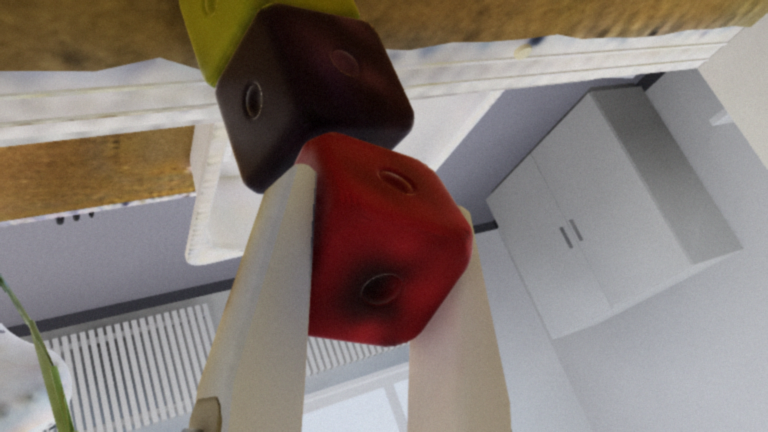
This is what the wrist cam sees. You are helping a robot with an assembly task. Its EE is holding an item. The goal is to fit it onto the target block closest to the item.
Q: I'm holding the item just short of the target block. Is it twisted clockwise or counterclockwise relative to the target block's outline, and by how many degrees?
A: Clockwise, 2 degrees.
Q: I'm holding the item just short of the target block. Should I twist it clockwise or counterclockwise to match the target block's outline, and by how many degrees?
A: Counterclockwise, 2 degrees.
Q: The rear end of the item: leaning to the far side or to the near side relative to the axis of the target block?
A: near side
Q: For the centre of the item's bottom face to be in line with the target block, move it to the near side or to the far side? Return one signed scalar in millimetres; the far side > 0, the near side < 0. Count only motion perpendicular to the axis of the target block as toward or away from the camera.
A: 4.0
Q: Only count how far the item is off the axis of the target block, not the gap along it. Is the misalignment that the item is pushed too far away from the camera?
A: No
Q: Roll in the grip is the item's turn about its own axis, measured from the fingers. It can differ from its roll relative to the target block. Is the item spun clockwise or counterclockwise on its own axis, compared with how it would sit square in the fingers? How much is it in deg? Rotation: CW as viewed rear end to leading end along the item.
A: 2° clockwise
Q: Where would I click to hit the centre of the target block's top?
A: [334, 162]
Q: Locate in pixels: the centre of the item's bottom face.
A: [345, 197]
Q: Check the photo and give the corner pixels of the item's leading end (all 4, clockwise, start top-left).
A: [312, 121], [431, 161], [371, 259], [257, 234]
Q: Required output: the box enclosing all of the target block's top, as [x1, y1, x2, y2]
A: [248, 118, 420, 198]
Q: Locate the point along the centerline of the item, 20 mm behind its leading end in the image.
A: [366, 250]
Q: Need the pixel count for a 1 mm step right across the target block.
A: 3.9
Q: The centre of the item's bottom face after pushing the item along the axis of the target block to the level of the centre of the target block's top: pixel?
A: [329, 156]
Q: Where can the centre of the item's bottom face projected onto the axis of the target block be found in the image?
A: [349, 202]
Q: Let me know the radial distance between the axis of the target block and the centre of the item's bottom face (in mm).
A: 4.1
